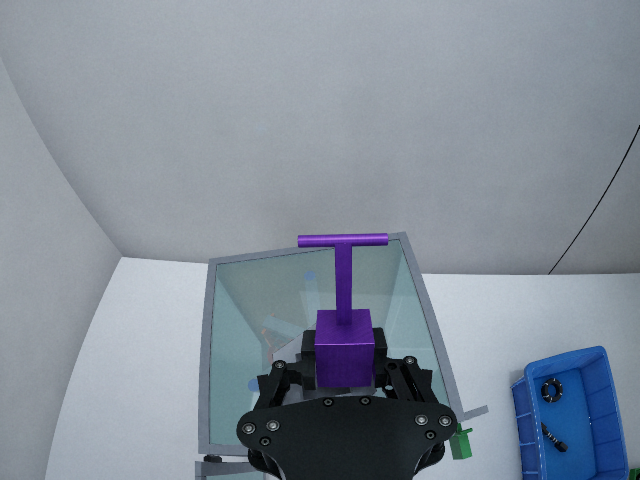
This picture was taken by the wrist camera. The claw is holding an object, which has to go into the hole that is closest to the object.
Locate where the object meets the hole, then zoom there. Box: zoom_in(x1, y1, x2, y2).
zoom_in(190, 140, 500, 450)
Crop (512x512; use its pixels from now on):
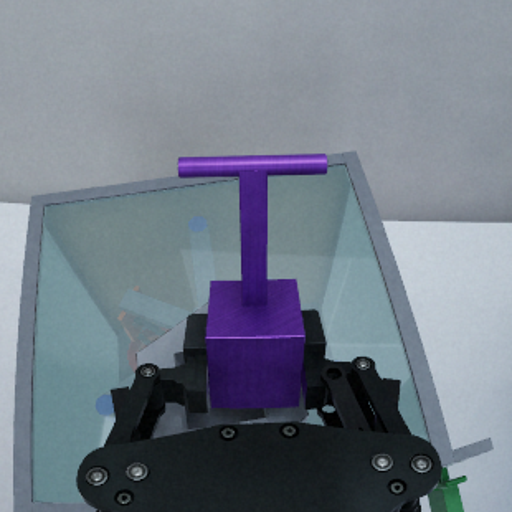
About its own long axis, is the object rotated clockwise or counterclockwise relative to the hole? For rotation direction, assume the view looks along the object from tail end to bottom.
Clockwise
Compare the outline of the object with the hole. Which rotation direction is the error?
Clockwise
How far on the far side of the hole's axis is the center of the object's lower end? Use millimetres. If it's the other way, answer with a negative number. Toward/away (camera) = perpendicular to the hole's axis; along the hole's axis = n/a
-2
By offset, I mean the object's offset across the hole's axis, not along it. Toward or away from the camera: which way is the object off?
Toward the camera
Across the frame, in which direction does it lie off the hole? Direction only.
right
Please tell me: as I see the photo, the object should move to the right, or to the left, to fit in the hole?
To the left
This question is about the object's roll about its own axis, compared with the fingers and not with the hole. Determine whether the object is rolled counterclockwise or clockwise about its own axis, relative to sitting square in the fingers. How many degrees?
1° clockwise
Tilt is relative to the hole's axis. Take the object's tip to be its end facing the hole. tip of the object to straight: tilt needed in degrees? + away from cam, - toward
+27°
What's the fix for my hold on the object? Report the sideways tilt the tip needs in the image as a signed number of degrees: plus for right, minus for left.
5°
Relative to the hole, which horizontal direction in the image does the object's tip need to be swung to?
Right
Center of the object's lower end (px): (254, 377)
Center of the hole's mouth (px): (219, 385)
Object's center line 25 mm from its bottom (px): (254, 327)
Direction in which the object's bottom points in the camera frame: [0.05, 0.92, 0.39]
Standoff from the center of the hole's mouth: 11 mm
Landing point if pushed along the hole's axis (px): (254, 385)
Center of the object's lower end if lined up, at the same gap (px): (216, 377)
